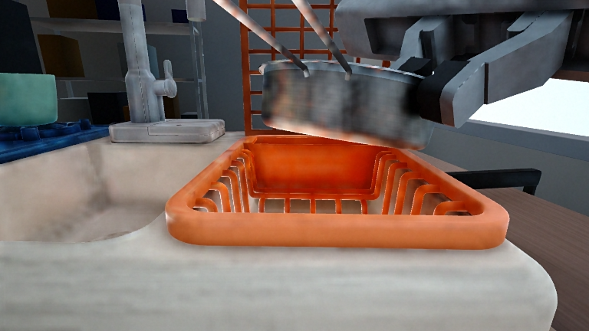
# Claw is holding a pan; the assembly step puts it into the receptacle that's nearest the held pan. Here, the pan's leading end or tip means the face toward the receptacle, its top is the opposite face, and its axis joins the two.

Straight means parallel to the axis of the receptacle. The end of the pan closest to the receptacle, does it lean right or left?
It leans left.

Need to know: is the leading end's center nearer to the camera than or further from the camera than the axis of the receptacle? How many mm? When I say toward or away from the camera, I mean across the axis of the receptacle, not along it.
Can't tell exactly from this view: probably between 10 mm nearer and 0 mm. I'd look again from closer, or from another side.

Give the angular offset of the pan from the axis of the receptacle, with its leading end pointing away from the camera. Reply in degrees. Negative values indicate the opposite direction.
-8

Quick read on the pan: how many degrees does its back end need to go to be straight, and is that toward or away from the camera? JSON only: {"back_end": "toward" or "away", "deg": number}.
{"back_end": "toward", "deg": 8}

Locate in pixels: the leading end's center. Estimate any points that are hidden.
(339, 137)

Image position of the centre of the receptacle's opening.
(319, 157)

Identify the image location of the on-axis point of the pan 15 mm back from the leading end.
(344, 110)

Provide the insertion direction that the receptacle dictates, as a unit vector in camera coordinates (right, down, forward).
[-0.01, 0.96, 0.28]

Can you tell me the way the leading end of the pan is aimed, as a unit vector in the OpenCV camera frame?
[-0.15, 0.98, 0.16]

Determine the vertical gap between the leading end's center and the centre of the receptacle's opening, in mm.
14

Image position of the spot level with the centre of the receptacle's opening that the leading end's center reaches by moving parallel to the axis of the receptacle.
(338, 161)

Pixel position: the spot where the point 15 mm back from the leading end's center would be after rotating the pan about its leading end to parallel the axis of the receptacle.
(341, 109)

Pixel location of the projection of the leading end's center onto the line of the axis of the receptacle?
(320, 134)
